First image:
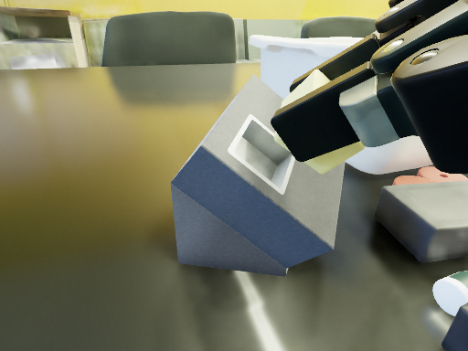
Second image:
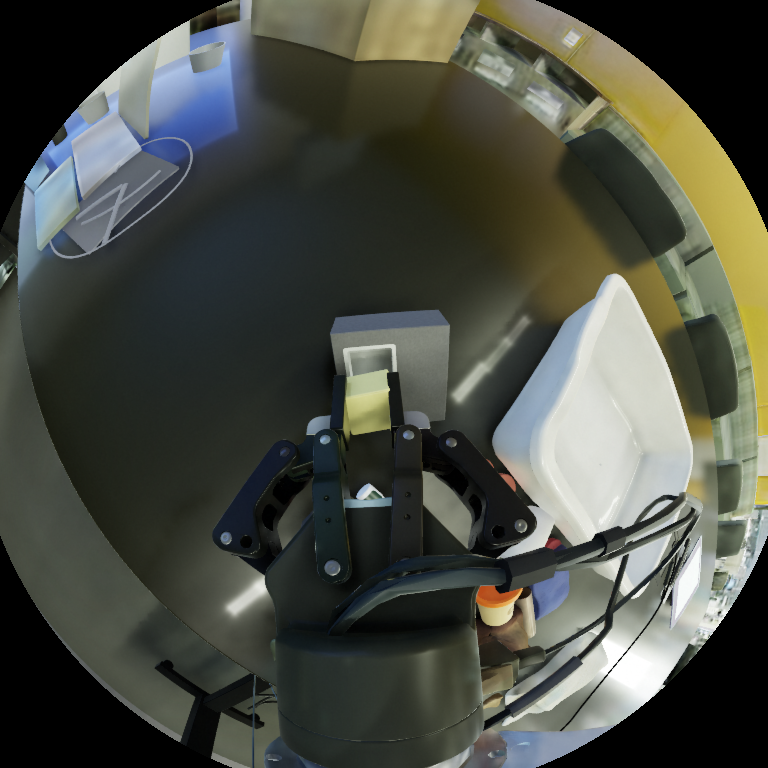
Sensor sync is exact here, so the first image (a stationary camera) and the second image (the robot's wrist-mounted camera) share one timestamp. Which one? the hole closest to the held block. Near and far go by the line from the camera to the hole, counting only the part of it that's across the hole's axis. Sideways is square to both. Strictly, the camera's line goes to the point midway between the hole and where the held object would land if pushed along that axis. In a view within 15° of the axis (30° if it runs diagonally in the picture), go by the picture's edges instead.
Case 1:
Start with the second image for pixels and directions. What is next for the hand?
Turn the held block 8° clockwise, as seen from its tail end. Shift the held block 1 mm right and 5 mm to the near side. Then guide it straight in.

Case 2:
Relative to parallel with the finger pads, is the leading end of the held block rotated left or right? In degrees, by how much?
0°

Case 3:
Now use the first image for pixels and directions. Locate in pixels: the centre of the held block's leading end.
(300, 137)

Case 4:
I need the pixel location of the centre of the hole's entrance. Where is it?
(265, 152)

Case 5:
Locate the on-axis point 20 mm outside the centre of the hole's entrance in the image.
(293, 127)

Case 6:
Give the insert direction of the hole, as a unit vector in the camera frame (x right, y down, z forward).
[-0.53, 0.48, 0.70]

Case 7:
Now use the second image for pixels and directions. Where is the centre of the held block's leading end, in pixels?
(369, 391)

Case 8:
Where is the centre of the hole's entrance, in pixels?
(371, 368)

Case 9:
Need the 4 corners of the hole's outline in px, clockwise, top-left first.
(346, 351), (391, 347), (394, 385), (352, 388)

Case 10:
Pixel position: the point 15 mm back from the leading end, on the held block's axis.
(369, 406)

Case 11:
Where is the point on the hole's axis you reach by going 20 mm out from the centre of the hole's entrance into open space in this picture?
(371, 384)

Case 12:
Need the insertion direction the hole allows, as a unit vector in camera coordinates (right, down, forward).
[-0.04, -0.52, 0.85]

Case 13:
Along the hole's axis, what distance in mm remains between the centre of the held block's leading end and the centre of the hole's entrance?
20 mm

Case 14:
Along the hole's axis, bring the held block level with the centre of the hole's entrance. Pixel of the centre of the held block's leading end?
(369, 375)

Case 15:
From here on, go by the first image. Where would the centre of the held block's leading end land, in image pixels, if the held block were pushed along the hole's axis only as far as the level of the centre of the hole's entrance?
(273, 160)
